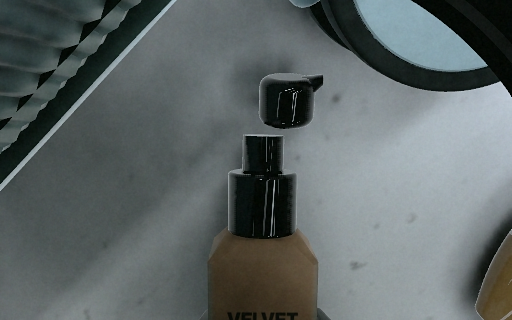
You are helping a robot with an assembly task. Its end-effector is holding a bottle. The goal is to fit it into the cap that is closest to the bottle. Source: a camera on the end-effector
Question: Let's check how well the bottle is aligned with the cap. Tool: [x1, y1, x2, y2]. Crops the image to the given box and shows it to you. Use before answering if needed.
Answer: [140, 80, 370, 310]
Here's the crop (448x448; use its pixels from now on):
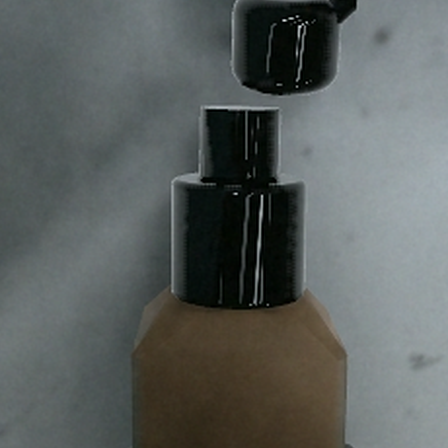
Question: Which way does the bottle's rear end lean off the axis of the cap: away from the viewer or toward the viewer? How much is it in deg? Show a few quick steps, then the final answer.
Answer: Leading end at (240, 107)
30 mm back along its center line: (238, 315)
If it were straight, that would be at (234, 296)
The difference has a component of 25.7 px toward the viewer
At about 3.35 px/mm, that's 25.7 / 3.35 = 7.7 mm
Its rear end leans asin(7.7 / 30) = 15° that way, so its leading end points away from the viewer
So: Toward, 15°
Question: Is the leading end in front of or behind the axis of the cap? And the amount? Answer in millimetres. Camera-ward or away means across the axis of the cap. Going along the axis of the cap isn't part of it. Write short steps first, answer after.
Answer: Leading end at (240, 107), cap at (283, 83)
Gap along the axis ≈ 3.2 mm
Pushed straight in, it lands at (241, 85)
Its miss has a component of 3.3 px toward the viewer
Scale that way ≈ 1.98 px/mm
Offset = 3.3 / 1.98 = 1.7 mm
So: In front, 1.7 mm
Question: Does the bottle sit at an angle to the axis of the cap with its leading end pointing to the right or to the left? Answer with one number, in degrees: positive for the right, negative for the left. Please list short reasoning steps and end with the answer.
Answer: Leading end at (240, 107)
30 mm back along its center line: (238, 315)
If it were straight, that would be at (234, 296)
The difference has a component of 5.2 px to the right
At about 6.76 px/mm, that's 5.2 / 6.76 = 0.8 mm
Its rear end leans asin(0.8 / 30) = 2° that way, so its leading end points to the left
So: -2
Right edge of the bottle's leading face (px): (281, 107)
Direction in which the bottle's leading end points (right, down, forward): [0.01, -1.00, -0.10]
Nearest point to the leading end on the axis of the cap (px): (282, 105)
